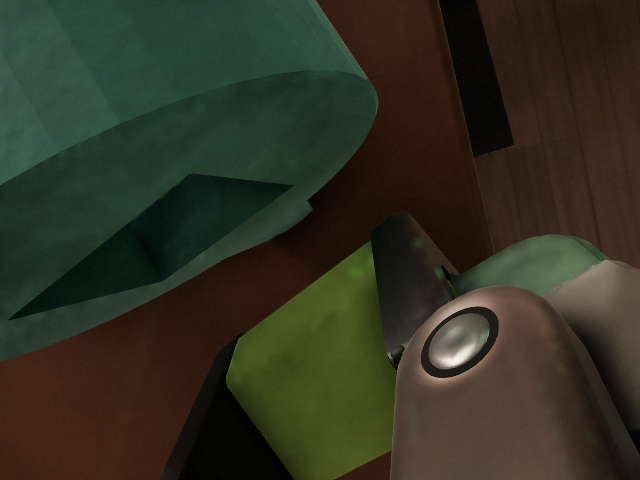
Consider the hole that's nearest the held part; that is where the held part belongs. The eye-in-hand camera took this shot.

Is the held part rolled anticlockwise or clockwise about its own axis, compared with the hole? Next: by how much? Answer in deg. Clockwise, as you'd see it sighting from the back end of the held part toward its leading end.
6.2° anticlockwise

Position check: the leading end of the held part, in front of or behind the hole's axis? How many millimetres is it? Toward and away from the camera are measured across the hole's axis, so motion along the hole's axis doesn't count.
1 mm behind

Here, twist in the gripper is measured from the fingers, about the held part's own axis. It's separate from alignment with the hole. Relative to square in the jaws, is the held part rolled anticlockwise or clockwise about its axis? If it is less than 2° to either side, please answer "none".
anticlockwise

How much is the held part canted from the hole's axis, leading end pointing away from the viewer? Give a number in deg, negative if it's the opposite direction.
-0.6

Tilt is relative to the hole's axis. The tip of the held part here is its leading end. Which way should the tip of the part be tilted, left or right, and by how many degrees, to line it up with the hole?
Right, 4.5 degrees

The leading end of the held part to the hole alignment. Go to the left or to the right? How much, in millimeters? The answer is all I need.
17 mm left

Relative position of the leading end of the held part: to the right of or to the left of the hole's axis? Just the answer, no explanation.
right

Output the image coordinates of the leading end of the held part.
(317, 280)

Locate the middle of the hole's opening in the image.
(172, 242)

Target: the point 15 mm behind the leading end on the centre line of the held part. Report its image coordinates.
(371, 353)

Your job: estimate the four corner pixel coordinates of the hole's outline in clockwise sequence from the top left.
(5, 321), (190, 173), (294, 185), (162, 281)

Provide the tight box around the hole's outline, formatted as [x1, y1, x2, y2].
[5, 173, 294, 321]

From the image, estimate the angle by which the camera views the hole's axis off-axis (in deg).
75.6

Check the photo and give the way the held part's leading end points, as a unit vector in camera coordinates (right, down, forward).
[-0.59, -0.80, 0.07]

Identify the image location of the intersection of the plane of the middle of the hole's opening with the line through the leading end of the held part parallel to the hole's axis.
(262, 192)

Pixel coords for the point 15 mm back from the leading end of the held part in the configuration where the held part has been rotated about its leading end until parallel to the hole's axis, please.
(365, 357)
